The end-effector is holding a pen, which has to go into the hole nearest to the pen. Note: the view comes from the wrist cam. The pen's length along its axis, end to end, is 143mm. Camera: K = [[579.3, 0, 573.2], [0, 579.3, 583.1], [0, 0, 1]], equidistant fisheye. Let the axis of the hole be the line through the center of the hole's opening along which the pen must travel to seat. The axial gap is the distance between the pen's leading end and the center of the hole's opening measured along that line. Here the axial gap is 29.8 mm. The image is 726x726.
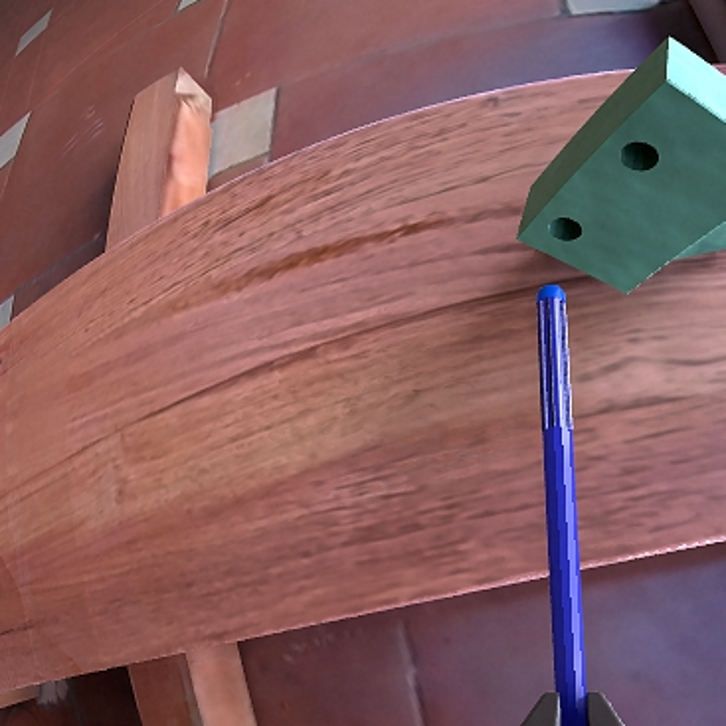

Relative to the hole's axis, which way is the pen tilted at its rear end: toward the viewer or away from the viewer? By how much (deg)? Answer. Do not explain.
5 degrees away
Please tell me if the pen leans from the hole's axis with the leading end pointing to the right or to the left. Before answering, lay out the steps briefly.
Leading end at [550, 290]
50 mm back along its center line: [560, 489]
If it were straight, that would be at [515, 479]
The difference has a component of 46.7 px to the right
At about 4.82 px/mm, that's 46.7 / 4.82 = 9.7 mm
Its rear end leans asin(9.7 / 50) = 11° that way, so its leading end points to the left
Answer: Left
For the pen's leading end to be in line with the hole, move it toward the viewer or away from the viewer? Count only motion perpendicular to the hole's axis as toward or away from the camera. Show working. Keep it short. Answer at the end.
Leading end at [550, 290], hole at [565, 229]
Gap along the axis ≈ 29.8 mm
Pushed straight in, it lands at [567, 210]
Its miss has a component of 19.0 px toward the viewer
Scale that way ≈ 2.53 px/mm
Offset = 19.0 / 2.53 = 7.5 mm
Answer: Away
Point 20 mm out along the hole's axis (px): [554, 280]
